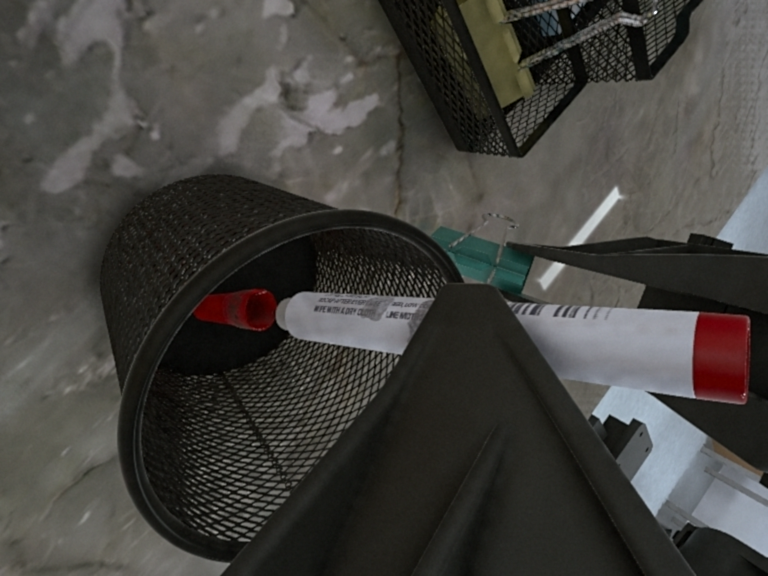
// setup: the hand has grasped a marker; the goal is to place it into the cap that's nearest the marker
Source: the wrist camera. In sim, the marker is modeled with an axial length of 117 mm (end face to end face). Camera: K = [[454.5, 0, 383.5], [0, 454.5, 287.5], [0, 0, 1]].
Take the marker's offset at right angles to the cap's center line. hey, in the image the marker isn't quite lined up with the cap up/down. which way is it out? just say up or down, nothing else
down
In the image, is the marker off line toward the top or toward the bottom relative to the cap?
Toward the bottom
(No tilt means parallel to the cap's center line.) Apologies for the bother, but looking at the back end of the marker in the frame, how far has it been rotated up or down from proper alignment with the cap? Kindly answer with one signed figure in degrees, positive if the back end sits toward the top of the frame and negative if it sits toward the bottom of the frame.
-2°
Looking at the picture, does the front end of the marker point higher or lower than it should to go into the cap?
higher
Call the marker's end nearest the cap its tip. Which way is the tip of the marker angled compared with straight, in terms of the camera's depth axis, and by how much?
Away from the camera, 5°
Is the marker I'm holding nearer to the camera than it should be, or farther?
It's nearer than it should be.
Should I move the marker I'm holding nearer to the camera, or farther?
I should move it farther.
